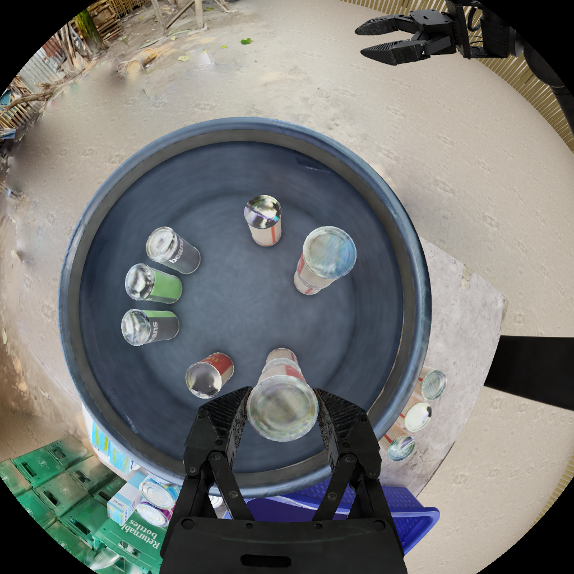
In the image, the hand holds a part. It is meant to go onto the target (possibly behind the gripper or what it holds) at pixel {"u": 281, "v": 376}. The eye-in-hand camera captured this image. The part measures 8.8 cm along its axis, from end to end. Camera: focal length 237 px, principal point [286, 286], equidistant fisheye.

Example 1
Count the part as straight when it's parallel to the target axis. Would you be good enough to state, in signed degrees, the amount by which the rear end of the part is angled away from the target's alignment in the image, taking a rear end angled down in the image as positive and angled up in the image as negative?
-6°
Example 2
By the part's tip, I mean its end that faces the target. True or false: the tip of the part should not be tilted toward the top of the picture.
False
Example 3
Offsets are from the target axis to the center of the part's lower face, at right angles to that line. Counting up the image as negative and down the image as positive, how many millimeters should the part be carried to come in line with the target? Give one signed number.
+2.4 mm
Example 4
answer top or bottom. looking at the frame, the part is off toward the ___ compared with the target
top
